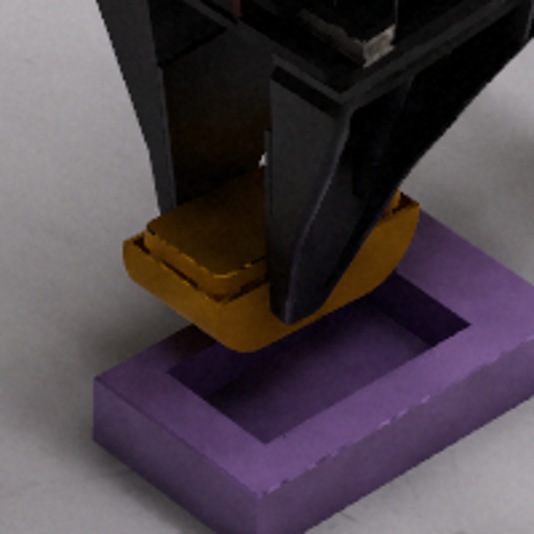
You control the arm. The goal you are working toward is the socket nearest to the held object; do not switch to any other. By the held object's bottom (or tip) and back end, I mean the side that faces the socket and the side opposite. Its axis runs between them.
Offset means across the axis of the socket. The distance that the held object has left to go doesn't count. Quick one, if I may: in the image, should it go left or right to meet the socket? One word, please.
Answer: right
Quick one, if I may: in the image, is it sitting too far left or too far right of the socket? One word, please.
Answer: left
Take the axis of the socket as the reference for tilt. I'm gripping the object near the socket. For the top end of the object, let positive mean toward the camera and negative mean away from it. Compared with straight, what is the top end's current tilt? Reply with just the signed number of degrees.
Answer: -2
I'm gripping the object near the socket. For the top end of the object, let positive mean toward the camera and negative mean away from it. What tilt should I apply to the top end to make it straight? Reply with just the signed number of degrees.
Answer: 2
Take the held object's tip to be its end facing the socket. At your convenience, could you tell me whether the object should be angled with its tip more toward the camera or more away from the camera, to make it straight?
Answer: Away
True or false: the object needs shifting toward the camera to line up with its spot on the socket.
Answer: True
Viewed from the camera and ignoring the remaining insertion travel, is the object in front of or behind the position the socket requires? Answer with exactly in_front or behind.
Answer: behind
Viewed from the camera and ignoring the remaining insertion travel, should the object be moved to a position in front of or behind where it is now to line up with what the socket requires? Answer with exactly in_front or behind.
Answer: in_front
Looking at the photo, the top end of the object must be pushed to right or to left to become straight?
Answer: left
